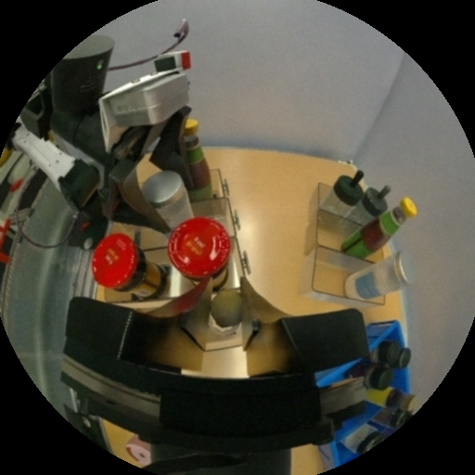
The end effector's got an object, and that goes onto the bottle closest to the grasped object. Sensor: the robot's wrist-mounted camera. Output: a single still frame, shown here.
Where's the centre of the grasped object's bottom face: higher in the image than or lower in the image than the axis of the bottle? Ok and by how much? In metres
0.0123 m higher
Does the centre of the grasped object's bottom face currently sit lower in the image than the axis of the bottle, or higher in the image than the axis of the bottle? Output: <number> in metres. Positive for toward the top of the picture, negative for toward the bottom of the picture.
0.0123
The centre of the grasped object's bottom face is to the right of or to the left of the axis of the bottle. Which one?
right
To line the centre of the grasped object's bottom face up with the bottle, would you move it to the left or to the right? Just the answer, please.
left
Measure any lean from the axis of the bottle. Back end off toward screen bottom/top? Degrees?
Toward screen bottom, 14°
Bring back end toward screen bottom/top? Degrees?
Toward screen top, 14°
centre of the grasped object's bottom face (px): [229, 304]
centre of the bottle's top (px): [223, 319]
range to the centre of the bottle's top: 15.2 cm
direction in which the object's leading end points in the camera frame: [-0.02, 0.21, 0.98]
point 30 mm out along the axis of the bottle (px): [222, 319]
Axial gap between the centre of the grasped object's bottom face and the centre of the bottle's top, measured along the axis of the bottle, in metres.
Hard to tell when looking along the axis: probably 0.0000 to 0.0090 m. A look from the side would help.
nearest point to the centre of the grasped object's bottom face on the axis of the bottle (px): [223, 319]
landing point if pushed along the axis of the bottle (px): [229, 305]
